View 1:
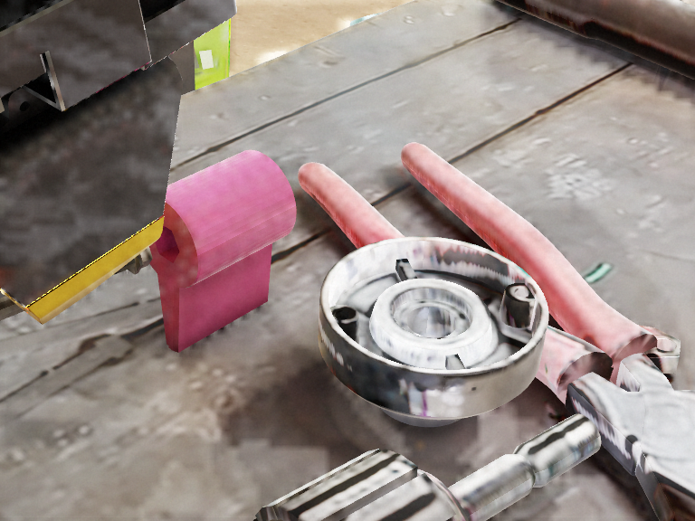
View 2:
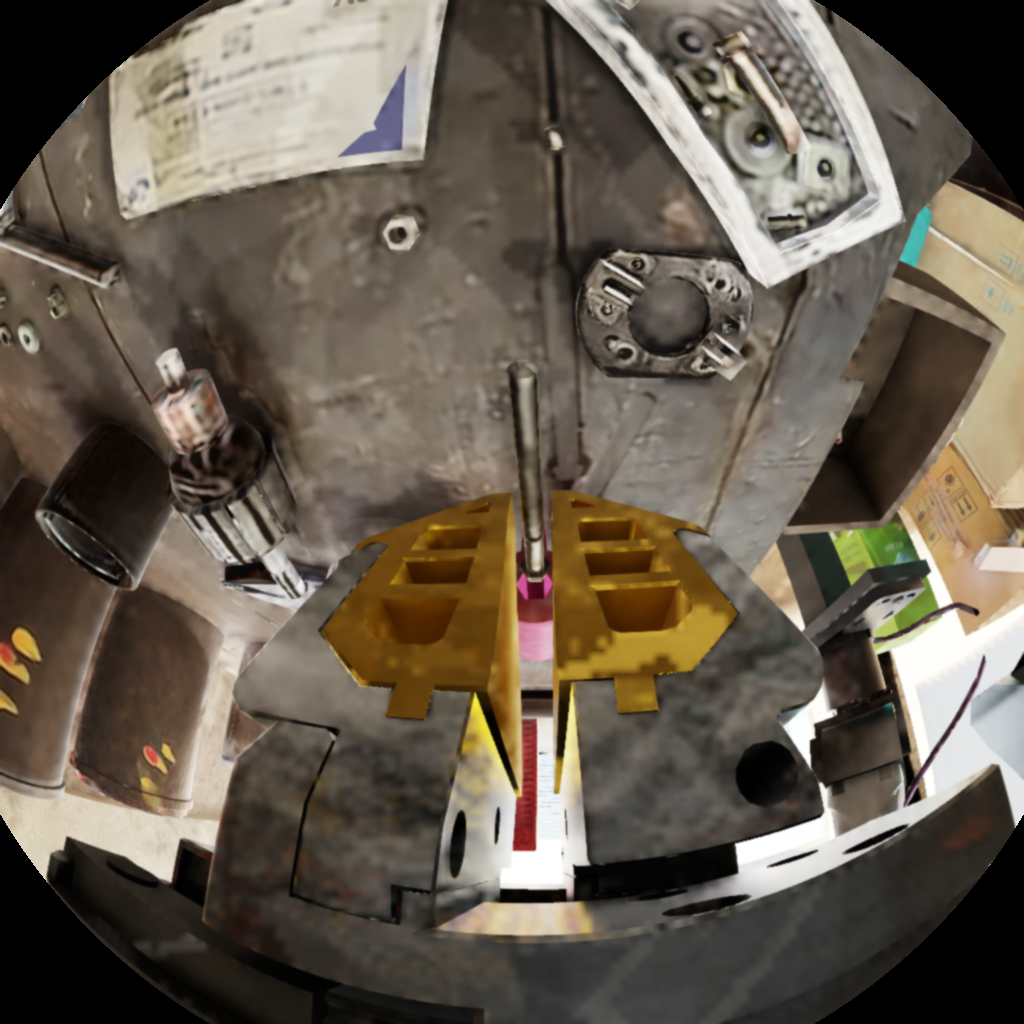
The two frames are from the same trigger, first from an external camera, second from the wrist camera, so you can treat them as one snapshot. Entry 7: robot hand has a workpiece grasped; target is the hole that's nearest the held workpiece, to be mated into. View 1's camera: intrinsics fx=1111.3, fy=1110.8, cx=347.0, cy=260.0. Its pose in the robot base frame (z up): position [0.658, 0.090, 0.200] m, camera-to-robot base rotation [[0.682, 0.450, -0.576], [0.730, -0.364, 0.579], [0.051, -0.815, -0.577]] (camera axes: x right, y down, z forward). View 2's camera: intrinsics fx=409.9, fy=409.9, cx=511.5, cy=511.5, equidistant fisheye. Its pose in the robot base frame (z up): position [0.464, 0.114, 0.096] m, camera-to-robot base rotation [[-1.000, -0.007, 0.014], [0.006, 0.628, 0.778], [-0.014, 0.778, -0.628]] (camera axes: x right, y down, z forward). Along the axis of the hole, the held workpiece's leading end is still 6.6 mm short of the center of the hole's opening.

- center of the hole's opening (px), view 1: [165, 242]
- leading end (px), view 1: [144, 252]
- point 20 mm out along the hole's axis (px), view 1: [102, 273]
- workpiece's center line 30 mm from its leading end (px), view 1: [43, 292]
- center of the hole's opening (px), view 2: [534, 584]
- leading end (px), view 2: [535, 572]
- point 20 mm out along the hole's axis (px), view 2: [532, 547]
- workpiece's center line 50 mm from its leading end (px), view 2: [528, 455]
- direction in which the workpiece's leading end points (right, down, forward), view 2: [0.08, 0.56, 0.83]
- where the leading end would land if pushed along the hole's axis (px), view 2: [536, 583]
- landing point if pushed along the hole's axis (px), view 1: [164, 242]
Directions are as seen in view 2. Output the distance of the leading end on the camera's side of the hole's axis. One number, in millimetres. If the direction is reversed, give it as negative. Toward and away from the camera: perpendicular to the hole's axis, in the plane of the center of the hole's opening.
0
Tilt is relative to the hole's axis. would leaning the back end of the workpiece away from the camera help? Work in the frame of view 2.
yes
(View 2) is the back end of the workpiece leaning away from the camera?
no
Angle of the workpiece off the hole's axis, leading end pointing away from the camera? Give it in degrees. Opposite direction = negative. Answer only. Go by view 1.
+3.2
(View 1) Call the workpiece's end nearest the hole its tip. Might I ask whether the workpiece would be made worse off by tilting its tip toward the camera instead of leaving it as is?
No
